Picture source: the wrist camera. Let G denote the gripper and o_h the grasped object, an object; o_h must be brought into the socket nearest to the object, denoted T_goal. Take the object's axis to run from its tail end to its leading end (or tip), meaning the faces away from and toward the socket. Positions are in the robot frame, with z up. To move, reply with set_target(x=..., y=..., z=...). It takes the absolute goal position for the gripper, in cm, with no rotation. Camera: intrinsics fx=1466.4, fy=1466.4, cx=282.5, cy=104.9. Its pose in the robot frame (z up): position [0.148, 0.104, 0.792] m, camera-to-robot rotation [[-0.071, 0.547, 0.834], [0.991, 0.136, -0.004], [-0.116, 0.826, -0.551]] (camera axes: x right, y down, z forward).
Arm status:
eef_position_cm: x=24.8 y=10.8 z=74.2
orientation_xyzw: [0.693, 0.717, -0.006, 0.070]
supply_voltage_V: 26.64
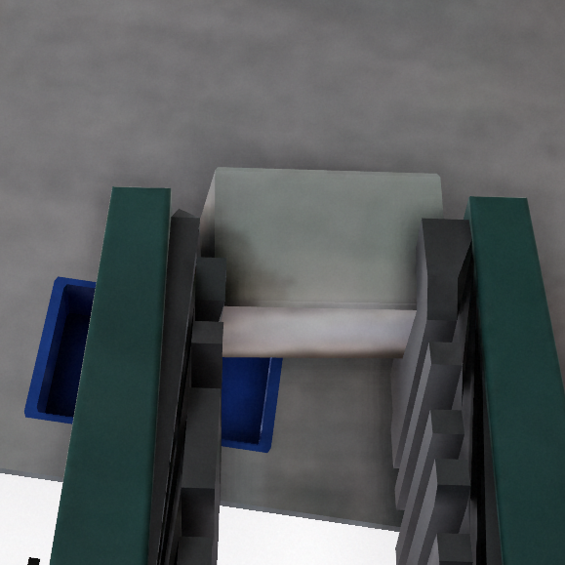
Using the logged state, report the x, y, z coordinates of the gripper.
x=24.8 y=10.8 z=74.2

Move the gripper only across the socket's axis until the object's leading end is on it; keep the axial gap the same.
set_target(x=24.8, y=9.6, z=74.1)
